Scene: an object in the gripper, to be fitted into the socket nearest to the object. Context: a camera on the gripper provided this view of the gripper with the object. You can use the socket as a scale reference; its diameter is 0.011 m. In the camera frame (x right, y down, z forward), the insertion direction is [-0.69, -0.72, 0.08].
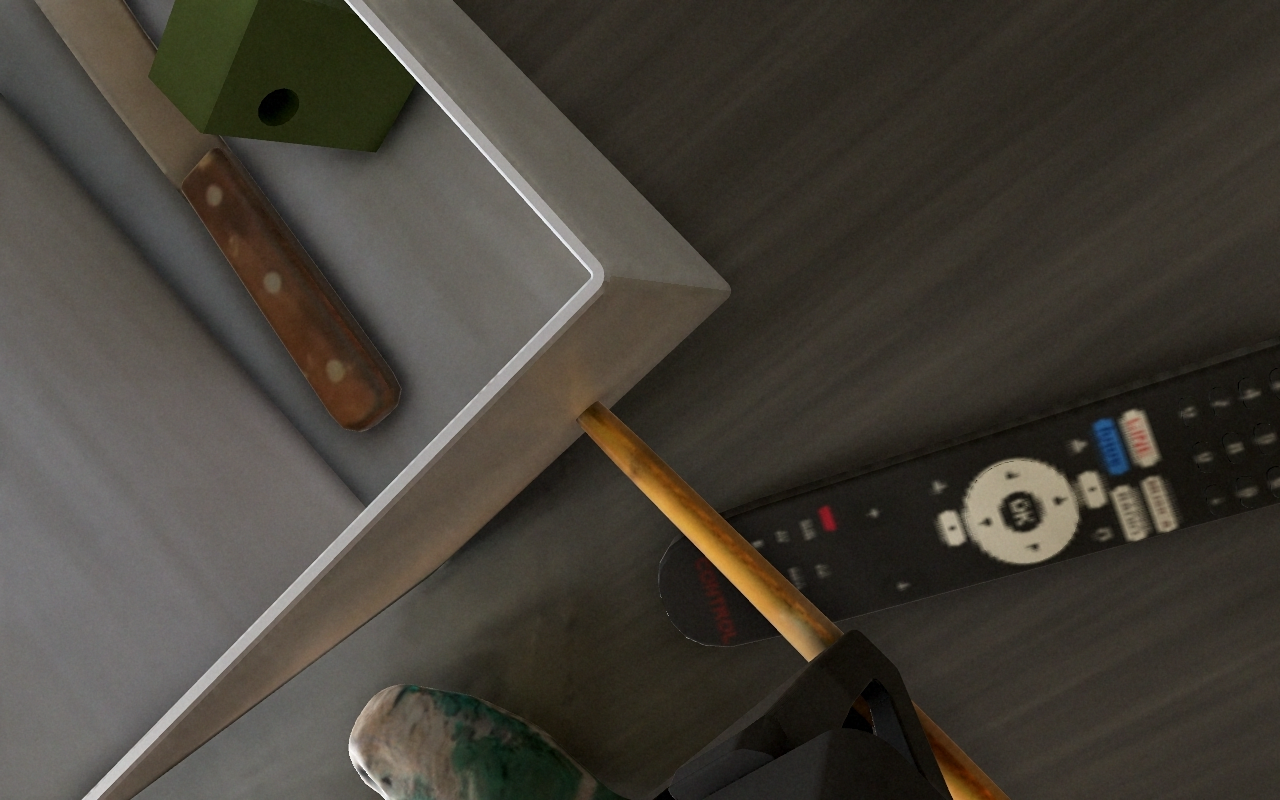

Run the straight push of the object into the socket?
No. Shift the object 3.3 mm left and 6.0 mm toward the camera. Then guide it straight in.
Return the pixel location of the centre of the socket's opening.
(279, 107)
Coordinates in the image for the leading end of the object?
(582, 406)
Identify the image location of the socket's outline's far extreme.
(290, 119)
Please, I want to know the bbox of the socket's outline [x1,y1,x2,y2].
[258, 88, 299, 126]
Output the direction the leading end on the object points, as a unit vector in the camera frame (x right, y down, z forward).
[-0.71, -0.70, 0.07]
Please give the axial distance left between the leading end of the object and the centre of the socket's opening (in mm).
106.3 mm
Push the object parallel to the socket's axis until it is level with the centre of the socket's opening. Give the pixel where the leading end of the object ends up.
(301, 112)
